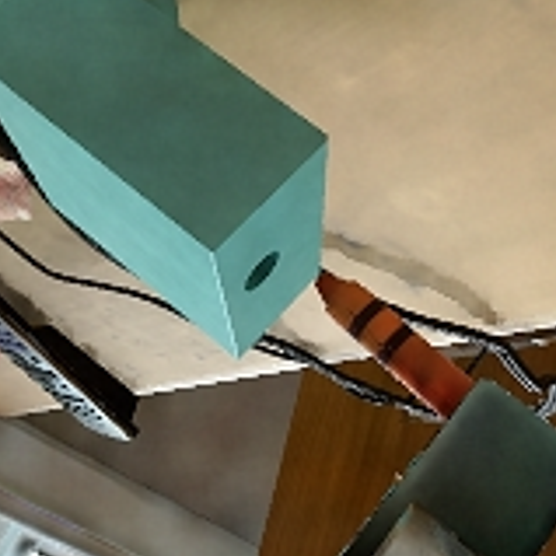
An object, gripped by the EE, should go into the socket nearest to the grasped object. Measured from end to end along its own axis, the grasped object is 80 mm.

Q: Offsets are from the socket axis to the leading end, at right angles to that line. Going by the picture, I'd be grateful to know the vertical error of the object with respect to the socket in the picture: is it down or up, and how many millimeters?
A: Up, 5.3 mm
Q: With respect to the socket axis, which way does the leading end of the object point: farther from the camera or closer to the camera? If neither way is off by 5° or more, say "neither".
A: neither
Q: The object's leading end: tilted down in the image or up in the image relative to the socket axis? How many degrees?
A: 3.0° up
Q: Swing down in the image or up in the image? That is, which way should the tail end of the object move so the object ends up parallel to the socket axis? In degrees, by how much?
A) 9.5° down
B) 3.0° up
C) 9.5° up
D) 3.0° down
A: B
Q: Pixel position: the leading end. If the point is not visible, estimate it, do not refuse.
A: (319, 278)
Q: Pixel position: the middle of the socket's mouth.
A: (262, 271)
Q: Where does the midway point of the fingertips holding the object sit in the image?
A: (520, 432)
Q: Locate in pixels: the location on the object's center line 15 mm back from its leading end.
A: (383, 334)
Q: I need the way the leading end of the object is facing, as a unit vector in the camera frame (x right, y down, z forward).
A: [-0.73, -0.64, 0.23]
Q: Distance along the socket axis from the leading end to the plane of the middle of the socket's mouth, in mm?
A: 8.9 mm
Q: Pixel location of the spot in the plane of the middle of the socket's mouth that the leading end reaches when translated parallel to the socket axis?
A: (281, 247)
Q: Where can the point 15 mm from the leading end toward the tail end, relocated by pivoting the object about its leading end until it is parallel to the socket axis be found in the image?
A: (386, 330)
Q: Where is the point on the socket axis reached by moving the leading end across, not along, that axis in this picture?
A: (300, 301)
